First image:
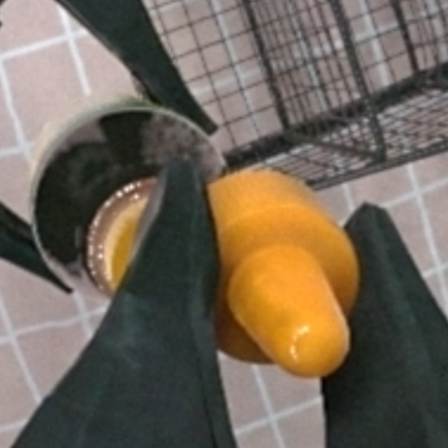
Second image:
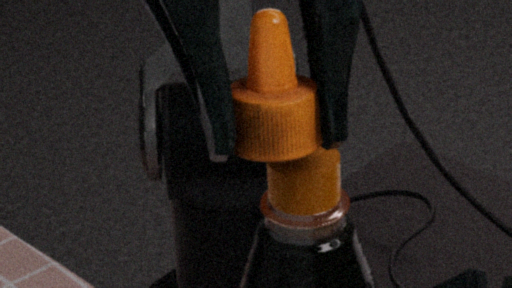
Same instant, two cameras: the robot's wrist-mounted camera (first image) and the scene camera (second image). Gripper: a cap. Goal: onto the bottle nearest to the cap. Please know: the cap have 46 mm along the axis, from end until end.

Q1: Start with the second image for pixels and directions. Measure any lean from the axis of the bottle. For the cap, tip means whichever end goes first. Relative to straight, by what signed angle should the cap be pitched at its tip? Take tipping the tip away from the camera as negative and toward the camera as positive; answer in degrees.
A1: -7°
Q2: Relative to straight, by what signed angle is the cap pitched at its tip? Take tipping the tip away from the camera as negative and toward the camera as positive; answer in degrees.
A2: +7°
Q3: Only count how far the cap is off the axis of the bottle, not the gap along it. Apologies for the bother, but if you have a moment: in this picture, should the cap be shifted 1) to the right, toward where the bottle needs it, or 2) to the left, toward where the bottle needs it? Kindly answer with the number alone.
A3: 1
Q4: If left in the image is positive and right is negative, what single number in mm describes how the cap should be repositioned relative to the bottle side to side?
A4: -9.3 mm
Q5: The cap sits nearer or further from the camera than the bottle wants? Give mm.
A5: Nearer, 10.7 mm.
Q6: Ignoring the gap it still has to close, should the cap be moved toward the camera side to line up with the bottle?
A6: No
